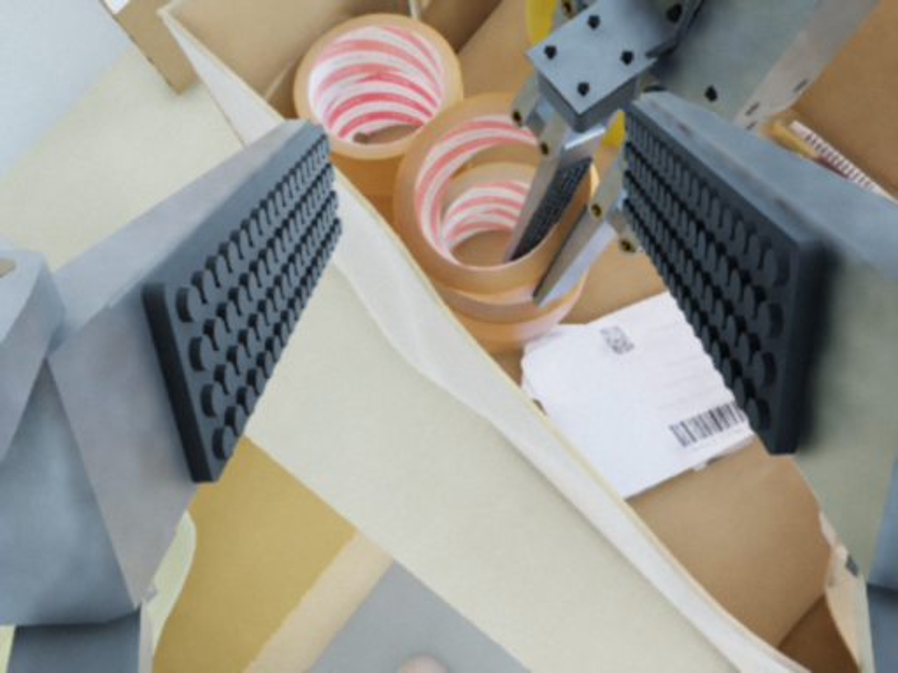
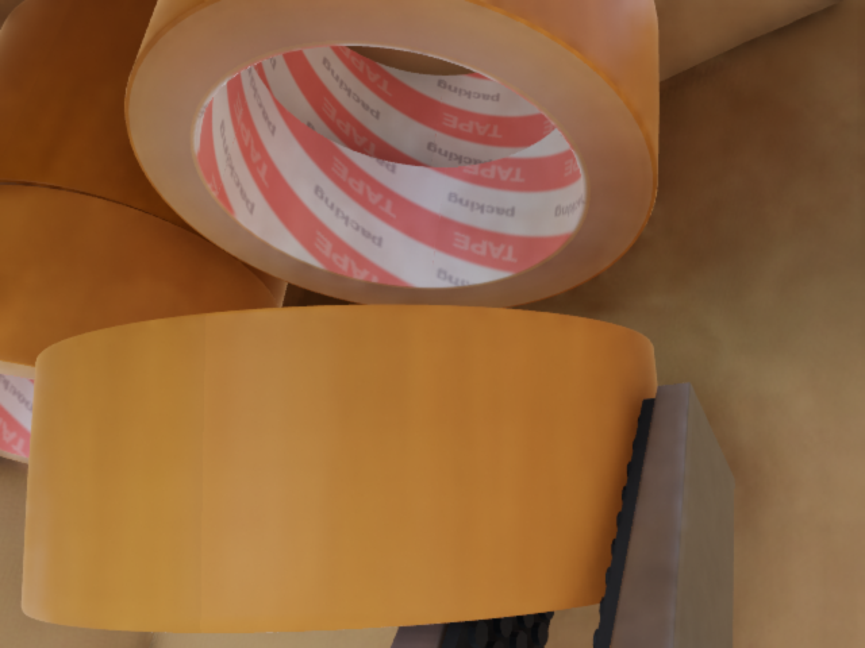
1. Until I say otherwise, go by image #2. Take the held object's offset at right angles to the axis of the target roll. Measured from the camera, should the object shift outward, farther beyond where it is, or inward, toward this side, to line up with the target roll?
Outward
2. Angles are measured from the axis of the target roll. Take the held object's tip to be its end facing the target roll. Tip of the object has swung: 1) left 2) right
1
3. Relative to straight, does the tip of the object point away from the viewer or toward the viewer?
toward
